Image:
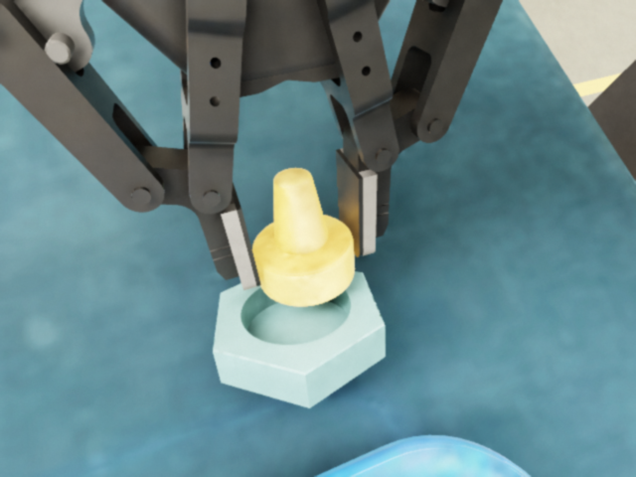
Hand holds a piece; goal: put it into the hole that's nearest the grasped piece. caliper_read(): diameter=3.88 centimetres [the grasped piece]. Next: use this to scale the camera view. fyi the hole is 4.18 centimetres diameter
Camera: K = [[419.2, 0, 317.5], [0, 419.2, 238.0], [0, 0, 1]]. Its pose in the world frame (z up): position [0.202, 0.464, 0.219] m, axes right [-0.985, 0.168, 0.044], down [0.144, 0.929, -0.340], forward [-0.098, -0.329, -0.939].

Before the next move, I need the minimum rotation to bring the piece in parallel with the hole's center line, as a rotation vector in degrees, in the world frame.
[9, -2, -2]
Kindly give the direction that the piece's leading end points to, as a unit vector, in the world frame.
[-0.04, 0.55, -0.83]
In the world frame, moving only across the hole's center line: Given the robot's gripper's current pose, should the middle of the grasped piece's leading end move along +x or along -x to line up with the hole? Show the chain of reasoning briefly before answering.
Move right ≈ -5.9 mm, along [-1.00, 0.04, 0.03]
Move to the far side ≈ -14.0 mm, along [-0.05, -0.73, -0.68]
x: -5.9 × -1.0 + -14.0 × -0.05 = 6.6 mm
Answer: +x
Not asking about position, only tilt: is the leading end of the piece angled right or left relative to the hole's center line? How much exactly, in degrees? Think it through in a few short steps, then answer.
Leading end at (307, 273)
30 mm back along its center line: (297, 212)
If it were straight, that would be at (299, 205)
The difference has a component of 2.7 px left
At about 2.73 px/mm, that's 2.7 / 2.73 = 1.0 mm
Its tail end leans asin(1.0 / 30) = 2° that way, so its leading end points right
Answer: right, 2 degrees
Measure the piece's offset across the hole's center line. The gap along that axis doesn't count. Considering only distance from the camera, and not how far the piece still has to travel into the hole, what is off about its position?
It is too far from the camera
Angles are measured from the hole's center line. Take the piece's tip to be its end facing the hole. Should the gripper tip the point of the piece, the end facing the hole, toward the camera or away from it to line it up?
Toward the camera
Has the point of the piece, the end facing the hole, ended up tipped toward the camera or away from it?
Away from it
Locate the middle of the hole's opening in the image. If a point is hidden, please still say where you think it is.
(295, 306)
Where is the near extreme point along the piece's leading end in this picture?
(312, 307)
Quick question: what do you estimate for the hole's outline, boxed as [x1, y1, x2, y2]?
[240, 276, 350, 344]
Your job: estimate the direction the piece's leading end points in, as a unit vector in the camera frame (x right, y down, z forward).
[0.10, 0.79, 0.60]
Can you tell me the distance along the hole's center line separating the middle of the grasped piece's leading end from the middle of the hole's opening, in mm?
5.3 mm
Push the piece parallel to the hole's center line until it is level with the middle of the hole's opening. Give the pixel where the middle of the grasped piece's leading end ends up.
(308, 284)
